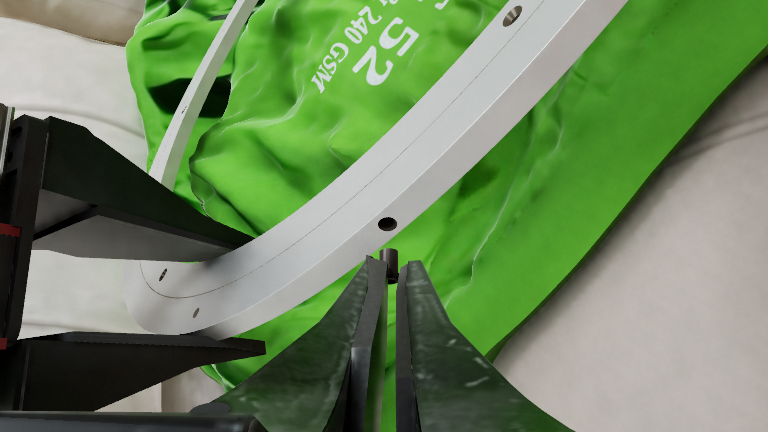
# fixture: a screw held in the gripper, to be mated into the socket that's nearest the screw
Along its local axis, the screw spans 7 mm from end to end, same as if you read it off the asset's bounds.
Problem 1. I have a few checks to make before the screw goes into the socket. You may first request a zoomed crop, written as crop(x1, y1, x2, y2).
crop(350, 180, 450, 280)
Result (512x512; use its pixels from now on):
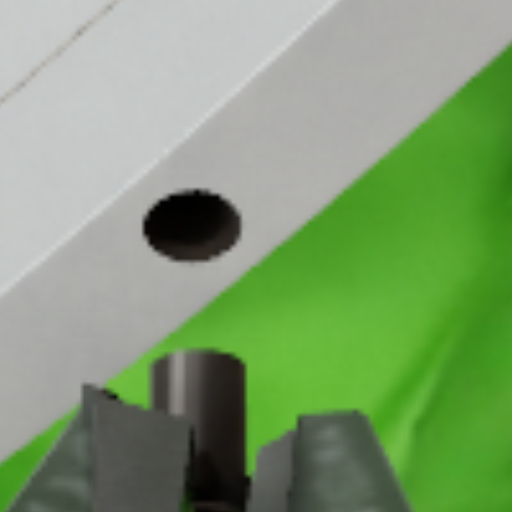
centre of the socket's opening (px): (192, 226)
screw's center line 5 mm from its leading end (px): (199, 475)
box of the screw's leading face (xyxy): [150, 349, 245, 386]
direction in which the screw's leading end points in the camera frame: [-0.01, -0.90, 0.44]
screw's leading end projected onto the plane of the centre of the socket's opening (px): (192, 236)
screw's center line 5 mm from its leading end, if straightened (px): (200, 450)
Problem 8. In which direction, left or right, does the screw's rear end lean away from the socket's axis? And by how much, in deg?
left, 1°
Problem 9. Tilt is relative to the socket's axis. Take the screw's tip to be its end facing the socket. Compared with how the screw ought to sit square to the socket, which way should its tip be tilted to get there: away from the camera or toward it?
Away from the camera
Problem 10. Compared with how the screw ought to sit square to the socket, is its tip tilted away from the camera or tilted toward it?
Toward it
